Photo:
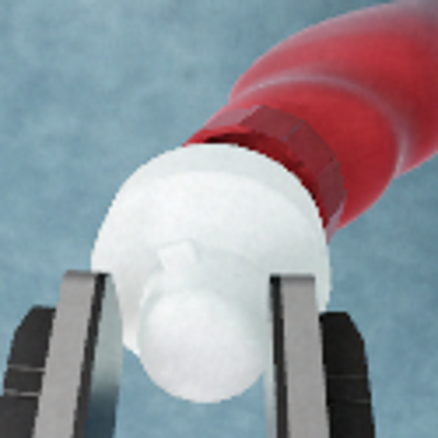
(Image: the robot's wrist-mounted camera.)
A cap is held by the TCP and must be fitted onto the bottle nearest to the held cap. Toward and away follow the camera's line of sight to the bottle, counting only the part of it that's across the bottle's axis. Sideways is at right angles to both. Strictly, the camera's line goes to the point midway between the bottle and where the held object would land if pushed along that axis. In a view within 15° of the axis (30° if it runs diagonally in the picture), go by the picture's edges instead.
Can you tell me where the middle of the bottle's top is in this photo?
(241, 210)

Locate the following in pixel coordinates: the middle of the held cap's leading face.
(214, 247)

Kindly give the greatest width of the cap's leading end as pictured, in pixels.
218 px

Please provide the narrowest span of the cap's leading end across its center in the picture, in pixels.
193 px

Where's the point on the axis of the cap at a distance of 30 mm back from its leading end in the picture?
(204, 336)

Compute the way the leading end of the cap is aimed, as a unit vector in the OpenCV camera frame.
[0.02, -0.38, 0.92]

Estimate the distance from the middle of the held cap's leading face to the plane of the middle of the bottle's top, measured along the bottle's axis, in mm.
11.6 mm

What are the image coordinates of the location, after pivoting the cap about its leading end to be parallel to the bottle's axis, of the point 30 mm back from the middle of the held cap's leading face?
(132, 333)

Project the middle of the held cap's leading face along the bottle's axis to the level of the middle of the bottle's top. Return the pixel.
(238, 220)

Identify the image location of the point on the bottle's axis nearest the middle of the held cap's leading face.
(216, 236)

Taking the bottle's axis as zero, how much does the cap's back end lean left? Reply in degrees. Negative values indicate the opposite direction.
-16

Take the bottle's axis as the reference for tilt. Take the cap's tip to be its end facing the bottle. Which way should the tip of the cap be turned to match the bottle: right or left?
Right

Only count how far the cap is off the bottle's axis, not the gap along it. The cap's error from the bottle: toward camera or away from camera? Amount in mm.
Away from camera, 2.3 mm.

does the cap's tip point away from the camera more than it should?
yes

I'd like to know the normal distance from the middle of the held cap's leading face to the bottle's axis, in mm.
2.6 mm
